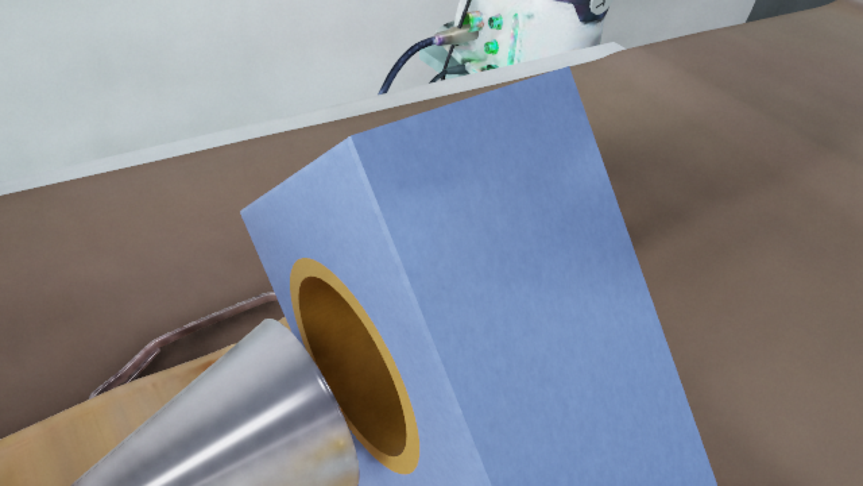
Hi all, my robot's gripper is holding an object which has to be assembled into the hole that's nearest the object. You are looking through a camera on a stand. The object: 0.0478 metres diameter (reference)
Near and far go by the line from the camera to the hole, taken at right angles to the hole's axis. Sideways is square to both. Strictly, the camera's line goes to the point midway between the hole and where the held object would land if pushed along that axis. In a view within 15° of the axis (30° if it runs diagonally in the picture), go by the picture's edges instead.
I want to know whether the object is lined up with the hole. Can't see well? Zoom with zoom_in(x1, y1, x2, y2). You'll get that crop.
zoom_in(70, 106, 450, 486)
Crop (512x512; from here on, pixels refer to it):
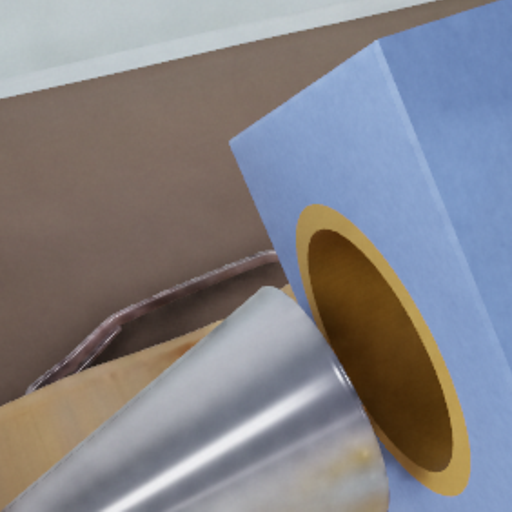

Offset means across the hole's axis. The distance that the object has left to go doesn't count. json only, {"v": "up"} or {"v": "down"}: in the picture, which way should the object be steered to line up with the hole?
{"v": "up"}

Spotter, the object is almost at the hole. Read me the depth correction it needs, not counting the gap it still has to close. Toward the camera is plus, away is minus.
+10.2 mm

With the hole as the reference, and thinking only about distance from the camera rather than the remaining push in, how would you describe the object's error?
Further from the camera than the target
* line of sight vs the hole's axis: 72.5 deg
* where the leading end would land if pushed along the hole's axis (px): (367, 373)
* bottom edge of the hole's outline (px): (437, 472)
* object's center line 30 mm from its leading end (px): (160, 493)
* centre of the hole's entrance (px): (373, 351)

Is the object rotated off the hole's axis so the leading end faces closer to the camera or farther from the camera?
farther
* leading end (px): (319, 401)
